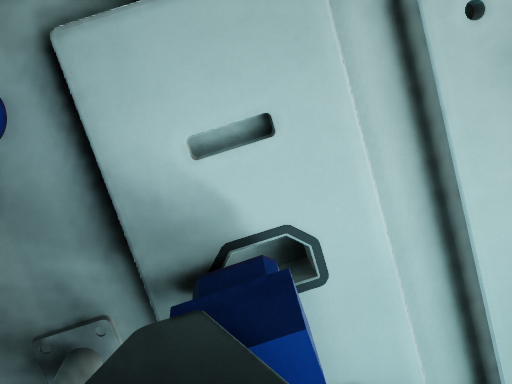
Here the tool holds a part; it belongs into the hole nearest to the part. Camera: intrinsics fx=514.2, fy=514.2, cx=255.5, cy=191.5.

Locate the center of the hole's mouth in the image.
(266, 267)
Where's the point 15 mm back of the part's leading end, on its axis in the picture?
(242, 333)
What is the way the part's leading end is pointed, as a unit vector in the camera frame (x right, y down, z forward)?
[-0.09, -0.40, 0.91]
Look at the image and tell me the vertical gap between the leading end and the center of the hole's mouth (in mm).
4 mm
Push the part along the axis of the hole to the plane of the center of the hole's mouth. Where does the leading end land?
(236, 273)
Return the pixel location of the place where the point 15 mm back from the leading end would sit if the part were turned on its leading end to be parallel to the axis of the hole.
(240, 317)
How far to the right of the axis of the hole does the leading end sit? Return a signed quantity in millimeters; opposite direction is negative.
-6
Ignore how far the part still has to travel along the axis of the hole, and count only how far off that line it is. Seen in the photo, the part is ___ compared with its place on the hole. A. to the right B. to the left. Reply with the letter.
B
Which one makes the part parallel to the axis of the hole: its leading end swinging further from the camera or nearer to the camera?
Further
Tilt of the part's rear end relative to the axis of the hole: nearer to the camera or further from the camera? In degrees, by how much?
Further, 11°
